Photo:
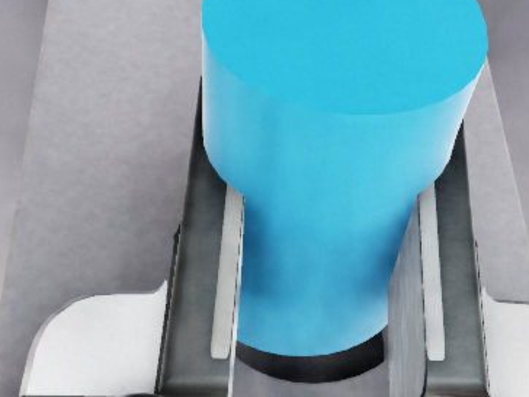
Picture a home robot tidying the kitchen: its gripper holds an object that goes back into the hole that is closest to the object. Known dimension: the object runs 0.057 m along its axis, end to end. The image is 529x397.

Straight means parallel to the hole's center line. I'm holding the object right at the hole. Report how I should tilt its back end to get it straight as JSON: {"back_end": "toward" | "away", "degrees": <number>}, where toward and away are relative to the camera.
{"back_end": "toward", "degrees": 4}
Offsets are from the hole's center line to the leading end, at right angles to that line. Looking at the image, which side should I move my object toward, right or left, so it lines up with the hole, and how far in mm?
Right, 3.0 mm
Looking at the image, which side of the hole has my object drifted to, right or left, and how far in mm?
Left, 3.0 mm
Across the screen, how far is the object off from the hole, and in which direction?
3.0 mm to the left
